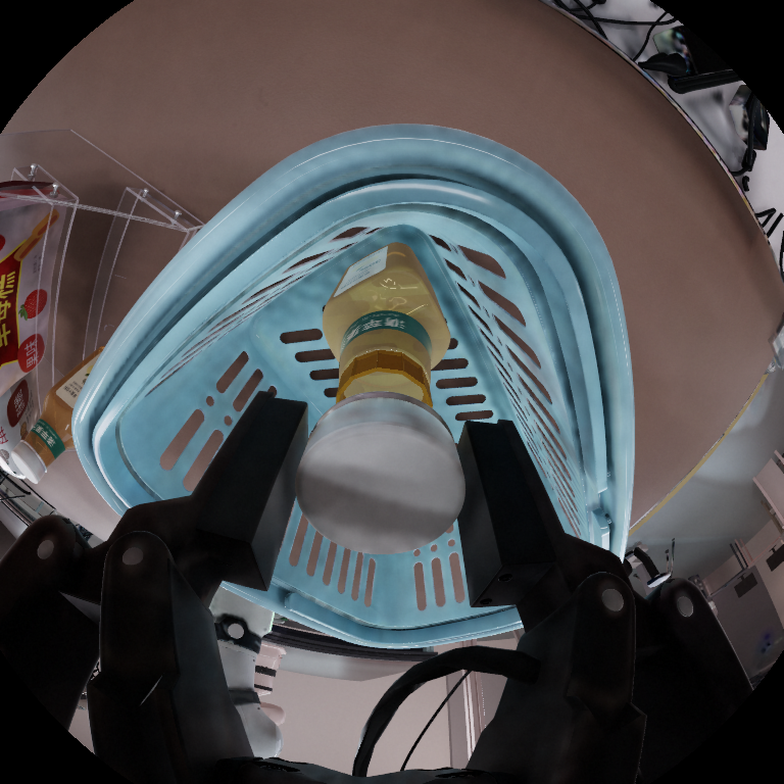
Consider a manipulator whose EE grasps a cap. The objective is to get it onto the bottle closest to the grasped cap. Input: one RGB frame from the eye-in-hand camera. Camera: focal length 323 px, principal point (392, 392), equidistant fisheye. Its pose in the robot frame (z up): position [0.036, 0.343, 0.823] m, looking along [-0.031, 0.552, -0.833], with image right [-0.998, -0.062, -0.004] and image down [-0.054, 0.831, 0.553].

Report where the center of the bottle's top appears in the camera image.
(383, 410)
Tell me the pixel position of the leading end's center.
(381, 459)
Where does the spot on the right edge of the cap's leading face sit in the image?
(455, 462)
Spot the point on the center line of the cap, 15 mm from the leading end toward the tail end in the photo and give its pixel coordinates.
(379, 496)
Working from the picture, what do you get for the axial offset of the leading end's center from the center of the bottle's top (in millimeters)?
27 mm
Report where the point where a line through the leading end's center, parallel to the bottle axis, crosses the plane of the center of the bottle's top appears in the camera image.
(384, 400)
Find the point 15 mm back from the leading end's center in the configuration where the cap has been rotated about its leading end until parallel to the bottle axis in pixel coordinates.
(379, 505)
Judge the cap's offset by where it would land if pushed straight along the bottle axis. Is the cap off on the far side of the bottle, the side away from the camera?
No
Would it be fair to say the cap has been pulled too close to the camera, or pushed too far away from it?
pulled
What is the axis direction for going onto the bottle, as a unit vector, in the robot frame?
[0.00, 0.00, -1.00]
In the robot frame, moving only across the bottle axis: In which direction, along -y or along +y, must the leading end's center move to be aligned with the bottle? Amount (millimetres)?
+y, 4 mm
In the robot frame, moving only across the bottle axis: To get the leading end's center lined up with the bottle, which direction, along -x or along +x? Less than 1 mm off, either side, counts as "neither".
neither
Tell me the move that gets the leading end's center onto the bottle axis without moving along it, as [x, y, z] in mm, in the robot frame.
[0.0, 4.2, 0.0]
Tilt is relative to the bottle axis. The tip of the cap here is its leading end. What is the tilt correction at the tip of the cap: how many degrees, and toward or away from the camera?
12° toward the camera
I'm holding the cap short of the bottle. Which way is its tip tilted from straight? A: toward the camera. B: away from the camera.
B
